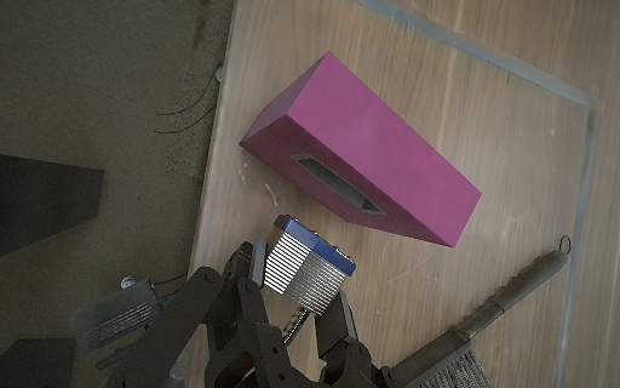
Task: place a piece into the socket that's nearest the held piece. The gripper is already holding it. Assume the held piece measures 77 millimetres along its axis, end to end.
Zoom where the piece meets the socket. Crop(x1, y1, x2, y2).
crop(180, 90, 450, 360)
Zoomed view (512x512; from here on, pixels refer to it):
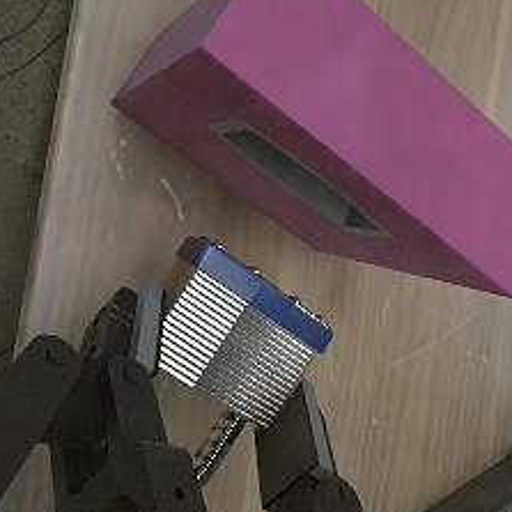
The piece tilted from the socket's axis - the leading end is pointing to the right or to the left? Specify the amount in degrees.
Right, 2°
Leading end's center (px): (265, 277)
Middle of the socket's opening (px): (301, 182)
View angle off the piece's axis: 86°
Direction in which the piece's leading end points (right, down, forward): [0.55, -0.82, 0.16]
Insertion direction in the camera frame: [0.52, -0.83, 0.18]
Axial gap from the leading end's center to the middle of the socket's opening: 31.7 mm
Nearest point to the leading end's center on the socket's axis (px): (249, 267)
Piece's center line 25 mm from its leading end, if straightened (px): (223, 347)
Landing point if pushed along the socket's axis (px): (317, 191)
